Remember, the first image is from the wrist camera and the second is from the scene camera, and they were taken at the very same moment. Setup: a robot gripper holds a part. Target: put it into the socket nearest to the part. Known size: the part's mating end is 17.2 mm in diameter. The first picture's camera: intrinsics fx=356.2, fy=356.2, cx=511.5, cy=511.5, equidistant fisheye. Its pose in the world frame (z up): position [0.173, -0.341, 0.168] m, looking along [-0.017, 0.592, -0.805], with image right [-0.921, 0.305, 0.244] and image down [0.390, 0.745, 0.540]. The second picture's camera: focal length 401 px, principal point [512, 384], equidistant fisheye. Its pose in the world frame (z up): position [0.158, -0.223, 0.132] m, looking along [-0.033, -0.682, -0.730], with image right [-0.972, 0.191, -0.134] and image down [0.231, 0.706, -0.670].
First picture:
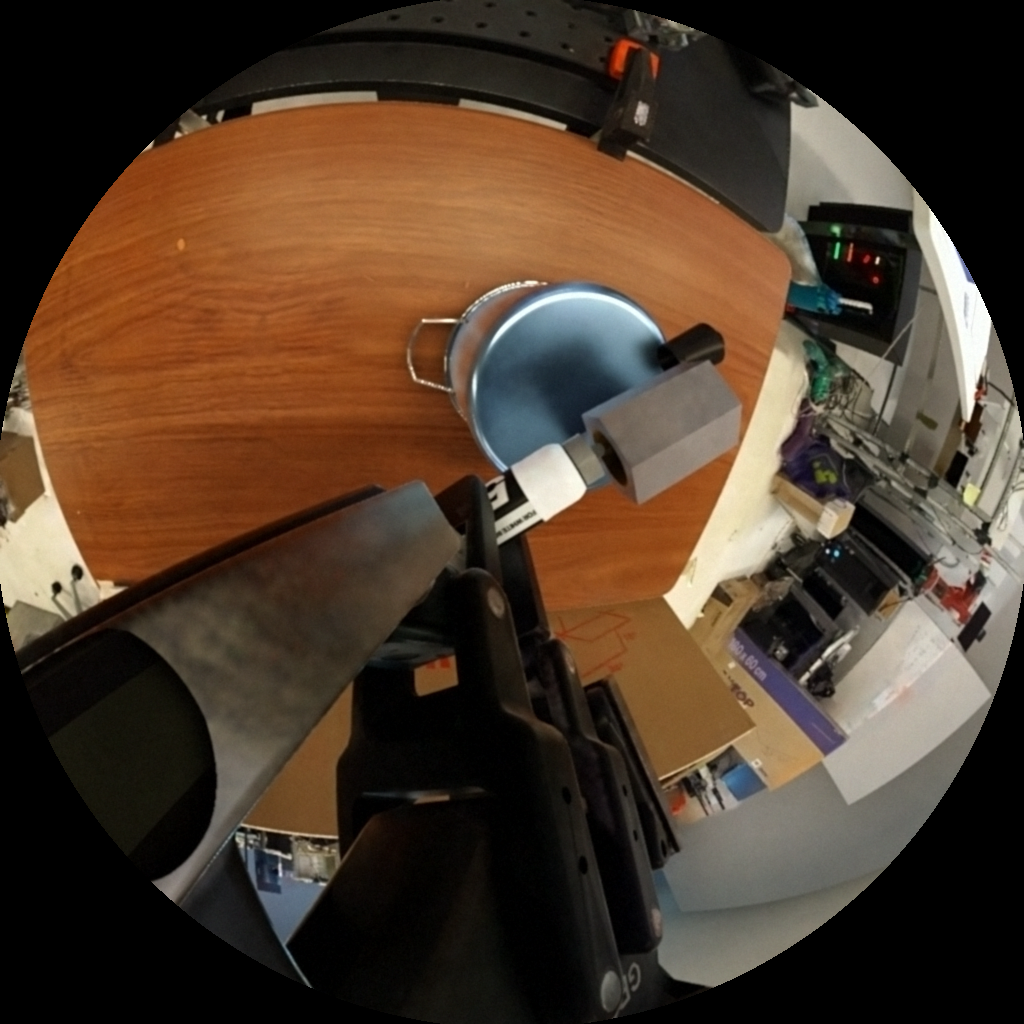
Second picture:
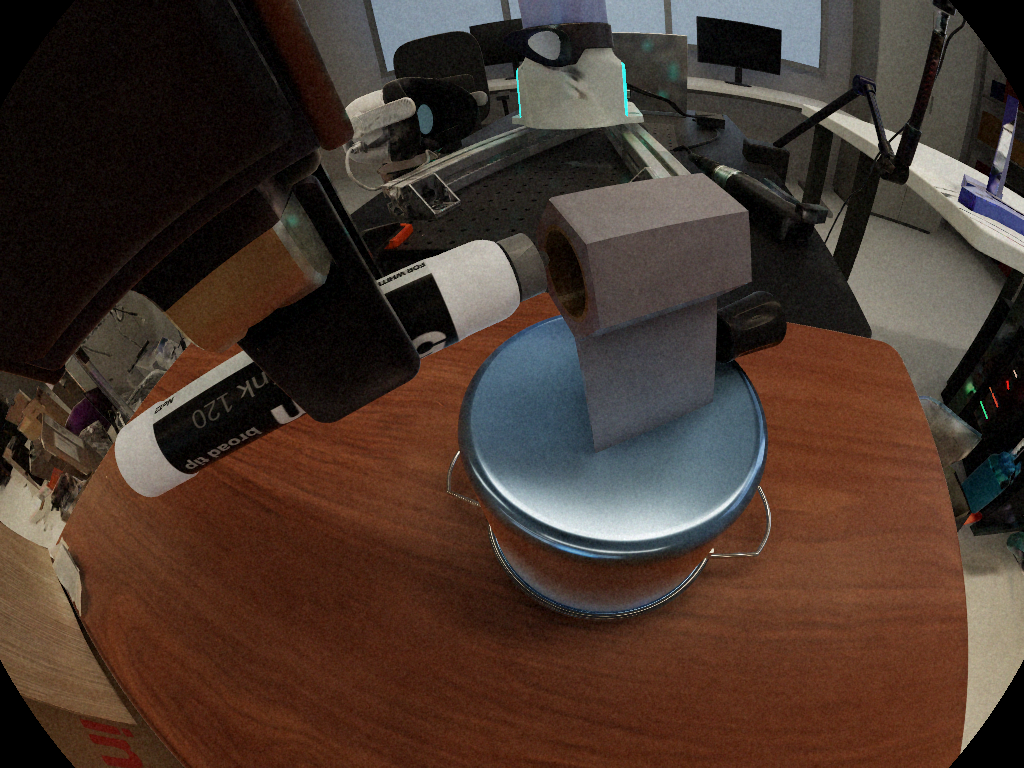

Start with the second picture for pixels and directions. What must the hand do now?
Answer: Swing the part's rear end 6° up in the image and 3° away from the camera, pivoting on its leading end. Move the part 4.2 mm down in the image and 3.7 mm toward the camera. Then slide it straight in.
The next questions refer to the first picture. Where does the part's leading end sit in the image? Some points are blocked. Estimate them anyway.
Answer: [603, 446]
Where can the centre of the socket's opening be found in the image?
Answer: [609, 458]
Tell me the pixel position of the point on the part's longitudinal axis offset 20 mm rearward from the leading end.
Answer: [539, 486]
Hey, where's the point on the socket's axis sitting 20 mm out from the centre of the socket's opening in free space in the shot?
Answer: [547, 493]
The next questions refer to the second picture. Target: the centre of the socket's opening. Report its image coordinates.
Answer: [564, 273]
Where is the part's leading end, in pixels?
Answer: [548, 256]
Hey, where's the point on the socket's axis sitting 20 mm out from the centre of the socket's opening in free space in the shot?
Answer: [465, 303]
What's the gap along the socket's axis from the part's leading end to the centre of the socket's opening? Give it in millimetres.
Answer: 1.0 mm
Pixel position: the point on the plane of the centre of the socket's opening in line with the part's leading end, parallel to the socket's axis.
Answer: [552, 255]
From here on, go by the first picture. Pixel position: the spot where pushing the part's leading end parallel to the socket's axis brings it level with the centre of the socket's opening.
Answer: [606, 444]
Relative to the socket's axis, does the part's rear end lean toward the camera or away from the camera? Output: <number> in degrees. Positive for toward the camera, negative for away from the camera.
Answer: -6
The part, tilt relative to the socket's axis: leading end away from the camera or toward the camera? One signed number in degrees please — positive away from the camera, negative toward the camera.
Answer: -6
